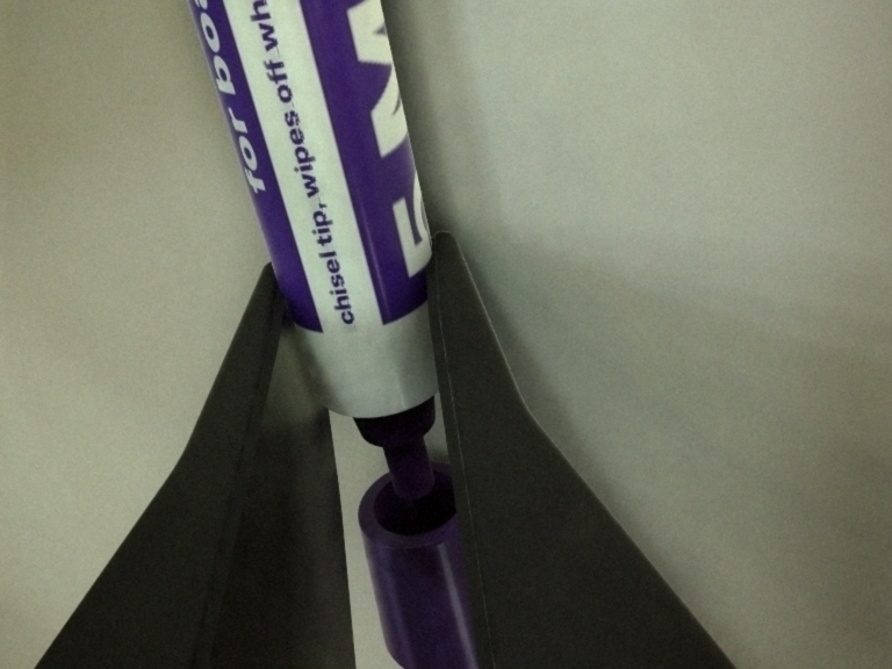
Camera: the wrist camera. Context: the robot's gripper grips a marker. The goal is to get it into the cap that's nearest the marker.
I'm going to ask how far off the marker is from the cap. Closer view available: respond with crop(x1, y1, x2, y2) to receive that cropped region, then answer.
crop(290, 310, 580, 600)
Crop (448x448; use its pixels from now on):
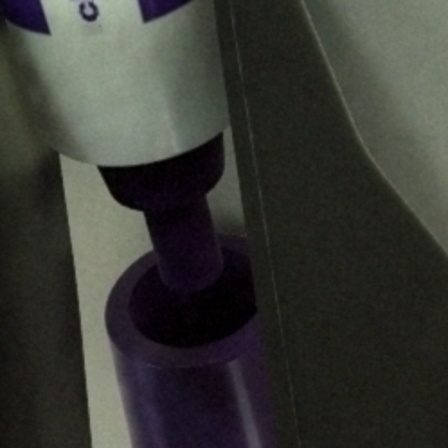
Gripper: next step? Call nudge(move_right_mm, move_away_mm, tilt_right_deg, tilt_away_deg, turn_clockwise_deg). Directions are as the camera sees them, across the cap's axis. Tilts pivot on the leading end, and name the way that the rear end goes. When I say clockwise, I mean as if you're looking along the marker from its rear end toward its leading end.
nudge(-0.2, 0.0, 0, -1, 0)
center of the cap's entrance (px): (196, 295)
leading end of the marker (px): (197, 288)
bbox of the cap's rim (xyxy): [128, 247, 265, 347]
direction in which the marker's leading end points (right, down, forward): [0.18, 0.82, 0.54]
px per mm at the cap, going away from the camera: 8.6
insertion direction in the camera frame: [0.18, 0.81, 0.55]
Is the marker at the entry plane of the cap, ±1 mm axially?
yes
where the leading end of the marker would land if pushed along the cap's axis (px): (198, 294)
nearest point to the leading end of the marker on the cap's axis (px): (195, 289)
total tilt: 1 degree
